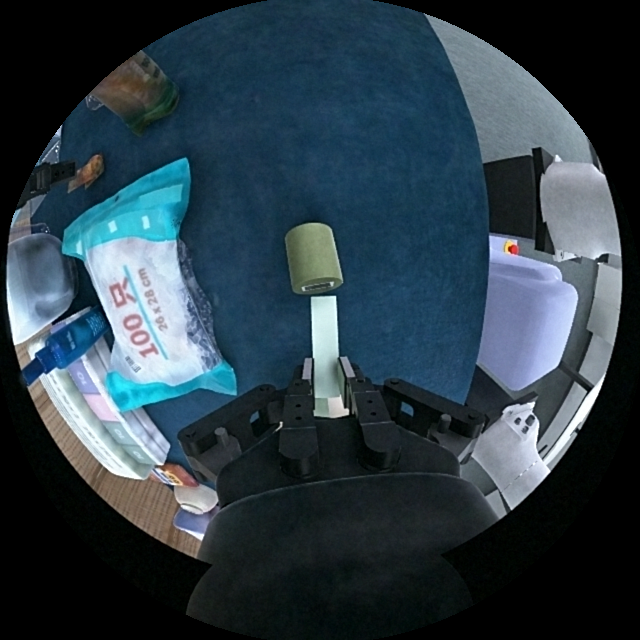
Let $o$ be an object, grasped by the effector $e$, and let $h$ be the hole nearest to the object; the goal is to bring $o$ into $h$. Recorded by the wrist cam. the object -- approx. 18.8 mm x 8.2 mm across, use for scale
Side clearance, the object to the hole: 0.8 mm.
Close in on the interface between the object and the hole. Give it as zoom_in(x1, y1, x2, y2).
zoom_in(250, 270, 380, 400)
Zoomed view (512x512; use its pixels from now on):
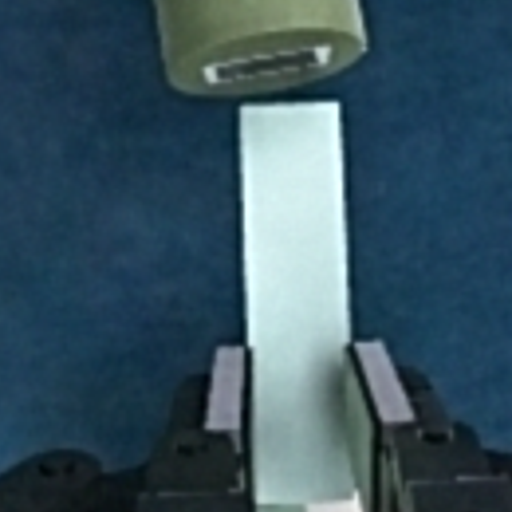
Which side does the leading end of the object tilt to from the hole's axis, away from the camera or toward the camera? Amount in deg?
0°
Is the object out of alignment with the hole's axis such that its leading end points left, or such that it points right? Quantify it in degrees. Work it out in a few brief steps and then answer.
Leading end at (288, 109)
50 mm back along its center line: (298, 366)
If it were straight, that would be at (334, 362)
The difference has a component of 35.7 px left
At about 5.25 px/mm, that's 35.7 / 5.25 = 6.8 mm
Its tail end leans asin(6.8 / 50) = 8° that way, so its leading end points right
Answer: Right, 8°
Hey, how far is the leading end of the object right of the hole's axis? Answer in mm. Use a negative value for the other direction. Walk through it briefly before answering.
Leading end at (288, 109), hole at (267, 65)
Gap along the axis ≈ 8.6 mm
Pushed straight in, it lands at (281, 68)
Its miss has a component of 12.7 px right
Scale that way ≈ 5.08 px/mm
Offset = 12.7 / 5.08 = 2.5 mm
Answer: 2.5
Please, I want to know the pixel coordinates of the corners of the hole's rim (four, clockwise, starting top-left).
(213, 66), (320, 48), (318, 63), (217, 81)
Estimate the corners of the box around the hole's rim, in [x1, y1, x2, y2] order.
[213, 48, 320, 81]
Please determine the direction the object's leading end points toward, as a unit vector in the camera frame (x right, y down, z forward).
[-0.04, -0.99, 0.14]
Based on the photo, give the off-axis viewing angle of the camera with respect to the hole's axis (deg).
73°
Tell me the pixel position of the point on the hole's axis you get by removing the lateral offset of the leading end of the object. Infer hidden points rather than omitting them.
(275, 106)
